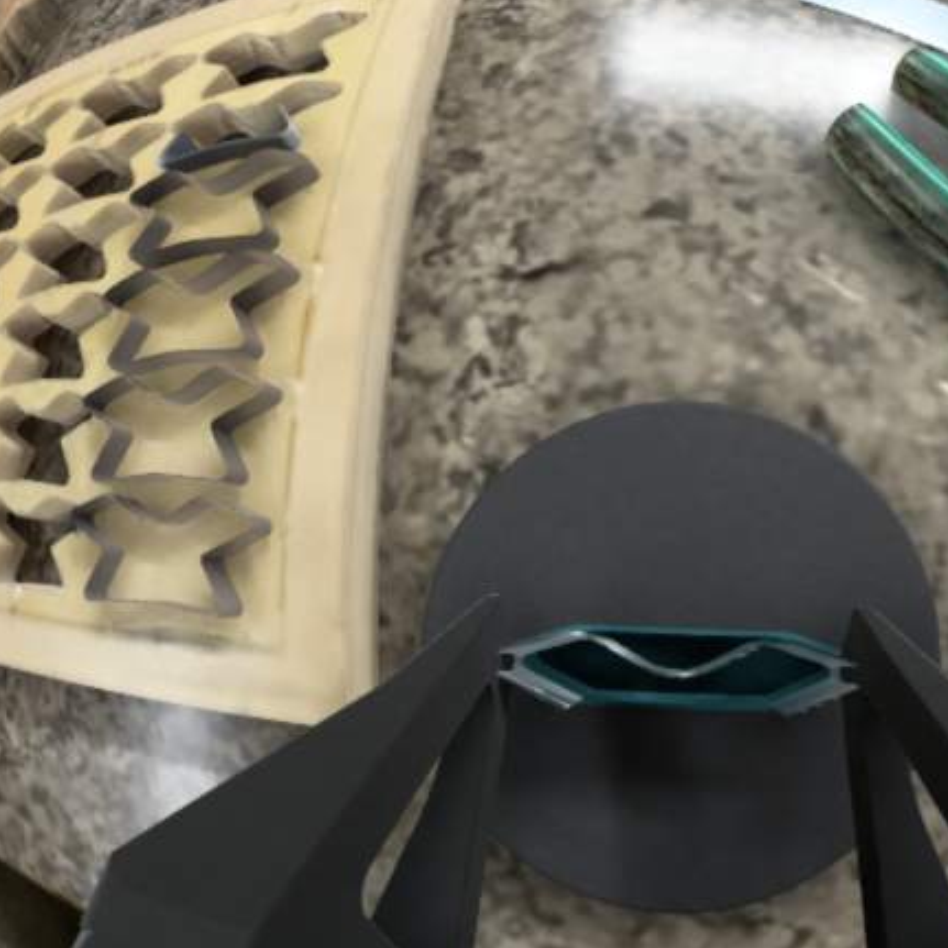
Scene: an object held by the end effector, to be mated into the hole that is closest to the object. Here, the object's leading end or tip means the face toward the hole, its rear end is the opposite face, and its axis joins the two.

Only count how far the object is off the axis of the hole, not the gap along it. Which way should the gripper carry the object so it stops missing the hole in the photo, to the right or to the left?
It should carry it to the right.
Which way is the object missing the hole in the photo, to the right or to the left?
It's missing it to the left.
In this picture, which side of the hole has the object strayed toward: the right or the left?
It has strayed toward the left.
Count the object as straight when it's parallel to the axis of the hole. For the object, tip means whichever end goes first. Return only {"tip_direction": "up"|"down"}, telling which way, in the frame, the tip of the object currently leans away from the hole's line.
{"tip_direction": "down"}
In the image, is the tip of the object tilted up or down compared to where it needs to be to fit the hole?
down
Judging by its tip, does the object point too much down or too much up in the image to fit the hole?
down
